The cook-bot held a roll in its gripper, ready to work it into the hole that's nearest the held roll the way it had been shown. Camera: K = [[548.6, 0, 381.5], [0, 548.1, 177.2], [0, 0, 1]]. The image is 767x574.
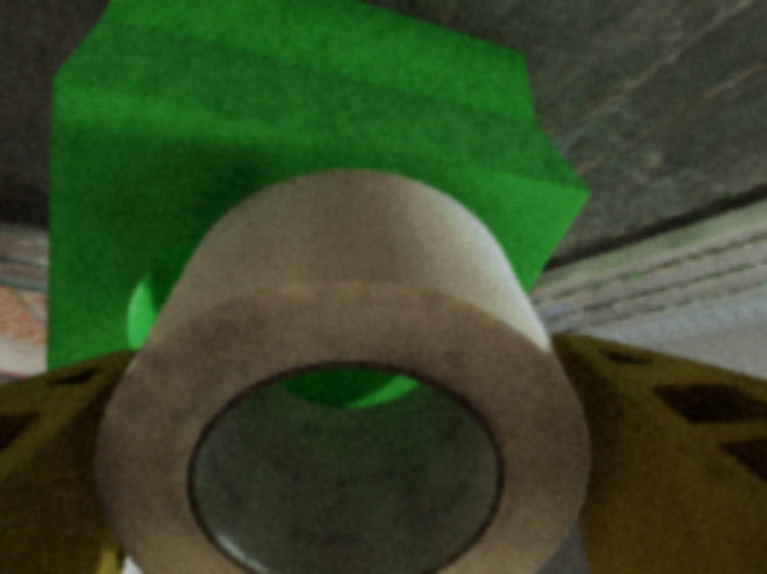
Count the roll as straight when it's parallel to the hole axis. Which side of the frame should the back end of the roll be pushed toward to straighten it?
Right

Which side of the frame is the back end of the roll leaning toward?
Left

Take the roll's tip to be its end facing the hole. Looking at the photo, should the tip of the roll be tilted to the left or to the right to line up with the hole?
To the left.

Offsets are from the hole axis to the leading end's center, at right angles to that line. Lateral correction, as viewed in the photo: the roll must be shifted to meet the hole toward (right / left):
Left

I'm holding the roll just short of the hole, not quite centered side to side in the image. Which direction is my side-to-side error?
Rightward.

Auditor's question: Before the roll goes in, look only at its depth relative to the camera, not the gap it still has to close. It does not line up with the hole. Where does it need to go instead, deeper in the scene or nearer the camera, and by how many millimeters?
Deeper in the scene, 13 mm

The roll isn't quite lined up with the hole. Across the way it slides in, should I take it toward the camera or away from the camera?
away

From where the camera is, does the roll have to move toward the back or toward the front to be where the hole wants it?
back

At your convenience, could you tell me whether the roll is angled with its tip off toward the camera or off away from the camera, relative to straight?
Away

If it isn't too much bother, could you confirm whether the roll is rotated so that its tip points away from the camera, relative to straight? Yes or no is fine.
Yes
